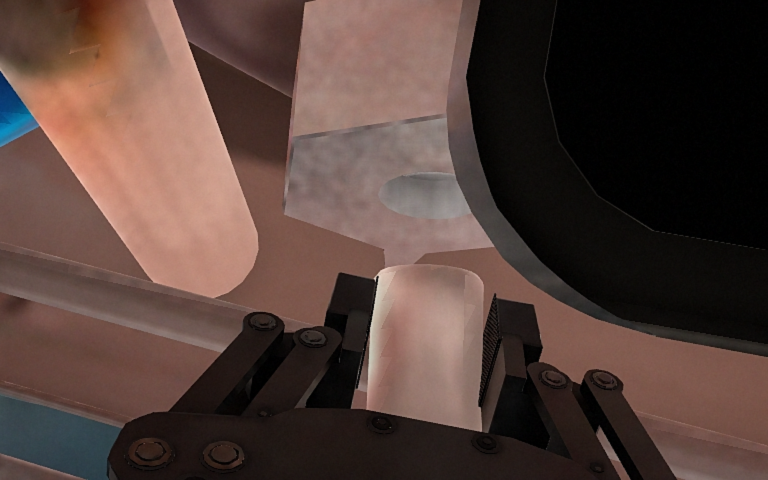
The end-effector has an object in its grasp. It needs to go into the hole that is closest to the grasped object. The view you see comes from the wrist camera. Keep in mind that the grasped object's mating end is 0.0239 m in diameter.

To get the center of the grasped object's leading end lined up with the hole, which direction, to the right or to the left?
right
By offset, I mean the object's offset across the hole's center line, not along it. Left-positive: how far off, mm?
0.7 mm
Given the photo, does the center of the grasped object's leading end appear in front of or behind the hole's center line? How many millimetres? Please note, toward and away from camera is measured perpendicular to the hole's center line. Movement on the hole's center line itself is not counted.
0.1 mm behind
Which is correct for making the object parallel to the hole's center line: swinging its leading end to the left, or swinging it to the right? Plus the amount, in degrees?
1° left
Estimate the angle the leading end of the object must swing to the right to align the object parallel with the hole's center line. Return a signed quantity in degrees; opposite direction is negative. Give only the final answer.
-1
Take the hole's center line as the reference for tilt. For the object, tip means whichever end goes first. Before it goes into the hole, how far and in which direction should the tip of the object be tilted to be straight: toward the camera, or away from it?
7° away from the camera
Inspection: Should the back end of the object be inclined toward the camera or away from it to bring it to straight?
The back end should be inclined 7° toward the camera.
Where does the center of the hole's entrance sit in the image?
(433, 196)
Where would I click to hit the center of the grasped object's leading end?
(428, 276)
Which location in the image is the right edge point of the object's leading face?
(483, 278)
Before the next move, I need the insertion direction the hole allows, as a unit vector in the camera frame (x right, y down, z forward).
[0.04, -0.92, 0.38]
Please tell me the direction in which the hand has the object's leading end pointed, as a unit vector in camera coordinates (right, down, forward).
[0.05, -0.96, 0.26]
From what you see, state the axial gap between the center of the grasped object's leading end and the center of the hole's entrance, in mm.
19.1
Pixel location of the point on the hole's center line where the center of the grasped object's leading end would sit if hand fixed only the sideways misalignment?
(431, 276)
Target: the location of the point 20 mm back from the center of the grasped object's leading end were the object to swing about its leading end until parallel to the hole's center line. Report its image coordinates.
(426, 365)
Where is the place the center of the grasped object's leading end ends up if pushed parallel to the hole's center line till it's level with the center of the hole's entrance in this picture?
(430, 196)
